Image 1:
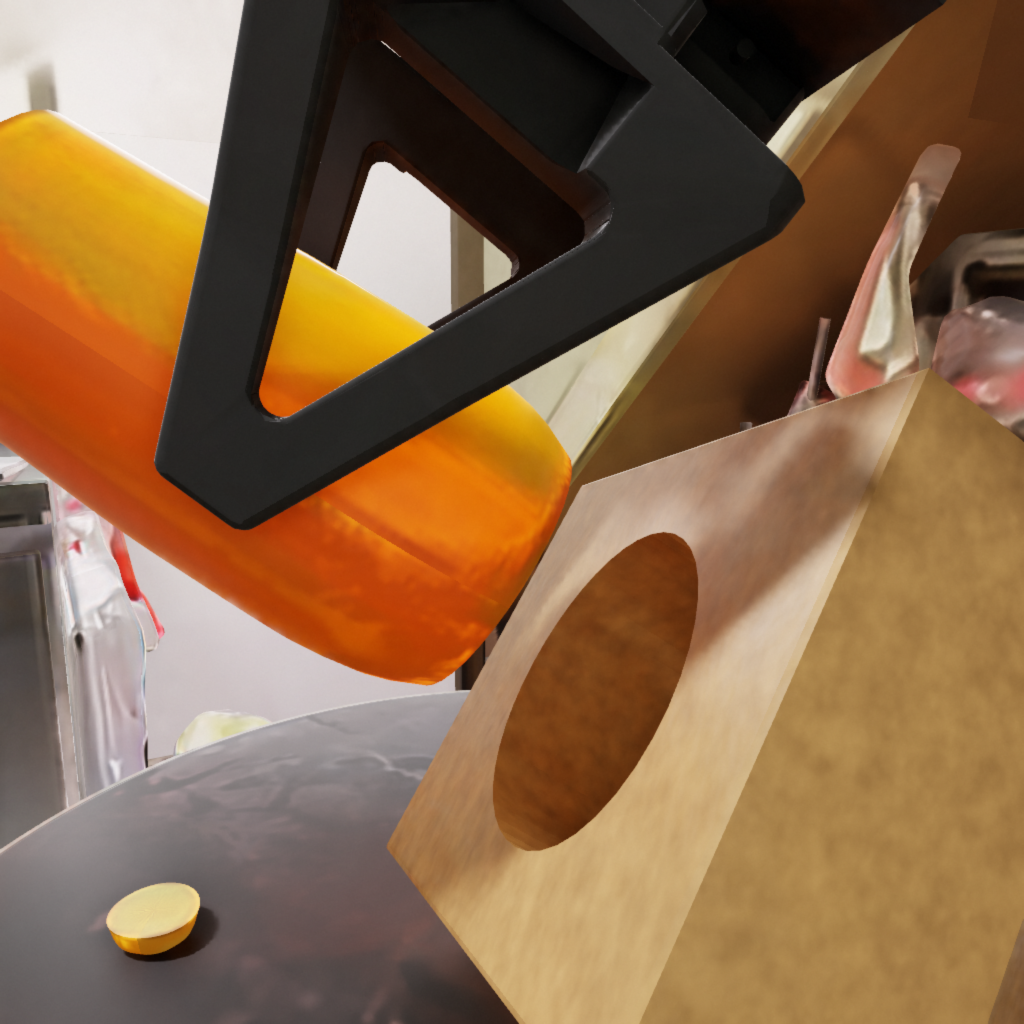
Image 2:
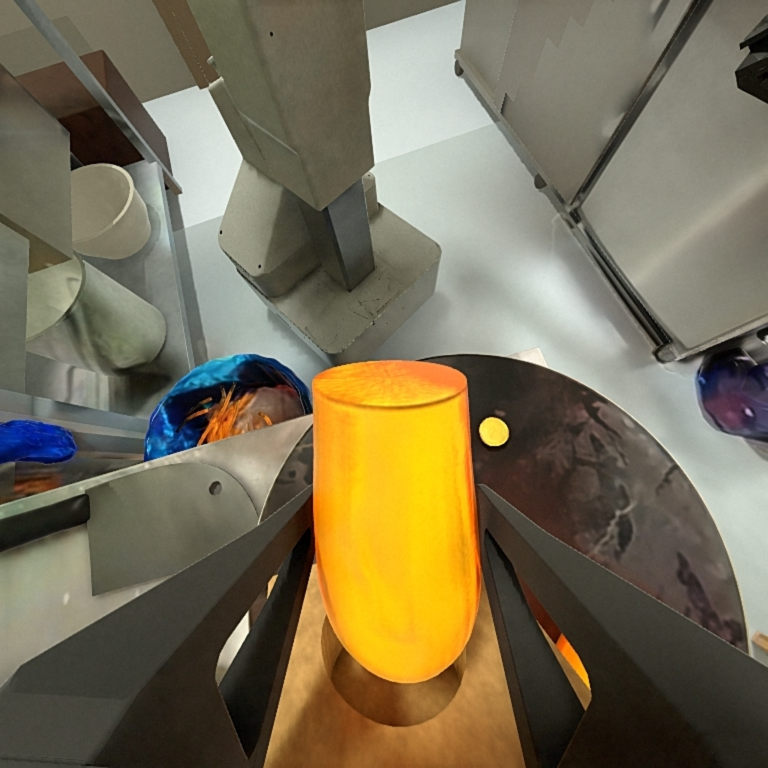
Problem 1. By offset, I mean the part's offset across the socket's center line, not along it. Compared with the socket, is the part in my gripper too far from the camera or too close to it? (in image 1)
It's too far from the camera.
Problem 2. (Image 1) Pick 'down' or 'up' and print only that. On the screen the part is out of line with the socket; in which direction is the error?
up
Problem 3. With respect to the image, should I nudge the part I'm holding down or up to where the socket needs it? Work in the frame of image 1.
down
